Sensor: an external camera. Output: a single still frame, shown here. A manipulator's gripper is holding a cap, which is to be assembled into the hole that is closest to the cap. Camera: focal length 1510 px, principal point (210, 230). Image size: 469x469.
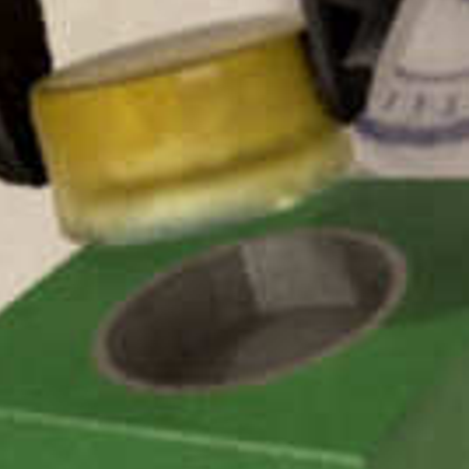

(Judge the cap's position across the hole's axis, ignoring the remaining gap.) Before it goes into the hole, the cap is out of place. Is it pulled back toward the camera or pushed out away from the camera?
Pulled back
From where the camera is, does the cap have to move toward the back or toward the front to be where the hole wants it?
back
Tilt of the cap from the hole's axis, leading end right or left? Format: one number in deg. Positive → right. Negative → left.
-2.7
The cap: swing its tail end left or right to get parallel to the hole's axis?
Left
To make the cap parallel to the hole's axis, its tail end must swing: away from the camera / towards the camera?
Towards
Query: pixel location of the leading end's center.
(209, 193)
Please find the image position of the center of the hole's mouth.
(248, 305)
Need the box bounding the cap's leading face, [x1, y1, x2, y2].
[61, 146, 359, 247]
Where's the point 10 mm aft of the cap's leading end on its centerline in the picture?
(182, 89)
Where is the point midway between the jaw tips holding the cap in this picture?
(192, 154)
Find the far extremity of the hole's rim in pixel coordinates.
(230, 248)
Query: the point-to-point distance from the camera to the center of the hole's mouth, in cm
14.6 cm
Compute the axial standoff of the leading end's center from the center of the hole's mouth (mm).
12.8
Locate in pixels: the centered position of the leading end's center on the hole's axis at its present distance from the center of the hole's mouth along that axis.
(211, 186)
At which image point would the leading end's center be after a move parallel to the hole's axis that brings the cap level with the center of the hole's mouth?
(246, 313)
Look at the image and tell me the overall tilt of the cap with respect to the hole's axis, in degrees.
8.9
